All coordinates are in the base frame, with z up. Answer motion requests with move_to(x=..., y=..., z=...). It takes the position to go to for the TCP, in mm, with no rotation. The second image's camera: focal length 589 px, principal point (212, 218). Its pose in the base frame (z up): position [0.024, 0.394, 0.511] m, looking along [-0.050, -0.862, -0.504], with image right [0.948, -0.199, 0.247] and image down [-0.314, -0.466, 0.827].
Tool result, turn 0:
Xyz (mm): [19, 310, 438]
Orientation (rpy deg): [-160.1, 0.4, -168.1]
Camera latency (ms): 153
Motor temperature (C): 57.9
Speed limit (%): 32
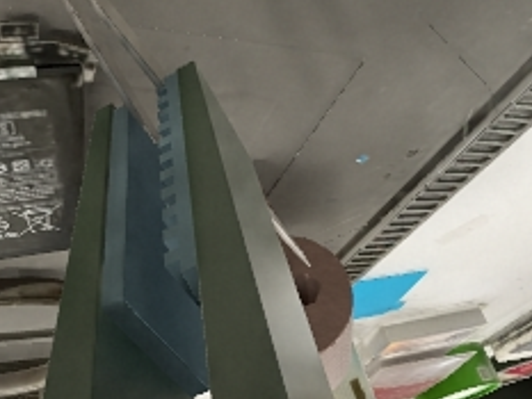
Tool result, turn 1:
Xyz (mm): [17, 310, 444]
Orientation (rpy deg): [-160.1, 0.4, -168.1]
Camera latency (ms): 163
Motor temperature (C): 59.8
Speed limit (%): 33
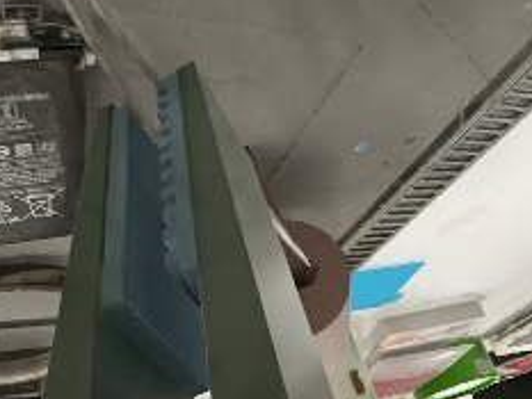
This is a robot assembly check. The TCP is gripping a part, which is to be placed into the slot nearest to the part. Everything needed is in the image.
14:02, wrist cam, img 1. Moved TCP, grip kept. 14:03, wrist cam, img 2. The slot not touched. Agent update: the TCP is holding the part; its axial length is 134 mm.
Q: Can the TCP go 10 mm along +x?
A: move_to(x=27, y=310, z=444)
